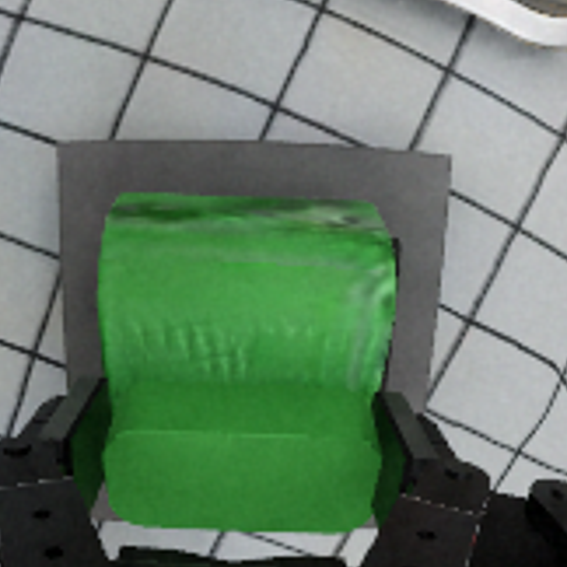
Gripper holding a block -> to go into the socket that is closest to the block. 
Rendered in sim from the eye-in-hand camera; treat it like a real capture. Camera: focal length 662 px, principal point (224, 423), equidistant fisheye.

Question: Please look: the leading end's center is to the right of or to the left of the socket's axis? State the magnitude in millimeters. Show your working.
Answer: Leading end at (241, 305), socket at (280, 342)
Gap along the axis ≈ 17.6 mm
Pushed straight in, it lands at (241, 292)
Its miss has a component of 39.6 px to the left
Scale that way ≈ 3.36 px/mm
Offset = 39.6 / 3.36 = 11.8 mm
So: 11.8 mm left
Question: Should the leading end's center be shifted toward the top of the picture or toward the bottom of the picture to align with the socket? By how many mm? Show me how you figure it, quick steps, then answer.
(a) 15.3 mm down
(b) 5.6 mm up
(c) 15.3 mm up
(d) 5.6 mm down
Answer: Leading end at (241, 305), socket at (280, 342)
Gap along the axis ≈ 17.6 mm
Pushed straight in, it lands at (241, 292)
Its miss has a component of 49.6 px toward the top of the picture
Scale that way ≈ 3.24 px/mm
Offset = 49.6 / 3.24 = 15.3 mm
So: a
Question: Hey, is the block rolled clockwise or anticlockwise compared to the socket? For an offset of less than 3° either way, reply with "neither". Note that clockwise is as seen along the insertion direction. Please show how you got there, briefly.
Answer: Across its leading end, its midline runs from (123, 302) to (359, 311)
Matched to the socket, that would run from (123, 303) to (359, 310)
So it's rolled about 0°
So: neither
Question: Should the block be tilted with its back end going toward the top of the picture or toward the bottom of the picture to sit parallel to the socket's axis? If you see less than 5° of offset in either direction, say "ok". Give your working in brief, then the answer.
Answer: Leading end at (241, 305)
50 mm back along its center line: (237, 415)
If it were straight, that would be at (239, 364)
The difference has a component of 52.7 px toward the bottom of the picture
At about 4.65 px/mm, that's 52.7 / 4.65 = 11.3 mm
Its back end leans asin(11.3 / 50) = 13° that way, so its leading end points toward the top of the picture
So: up
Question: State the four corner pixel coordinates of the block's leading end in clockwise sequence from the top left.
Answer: (117, 190), (373, 200), (345, 406), (129, 398)
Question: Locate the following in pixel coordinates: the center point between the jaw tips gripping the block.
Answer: (239, 425)
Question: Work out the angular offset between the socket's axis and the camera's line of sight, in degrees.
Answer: 17
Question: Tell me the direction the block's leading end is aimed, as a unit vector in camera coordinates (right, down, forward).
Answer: [0.04, -0.60, 0.80]
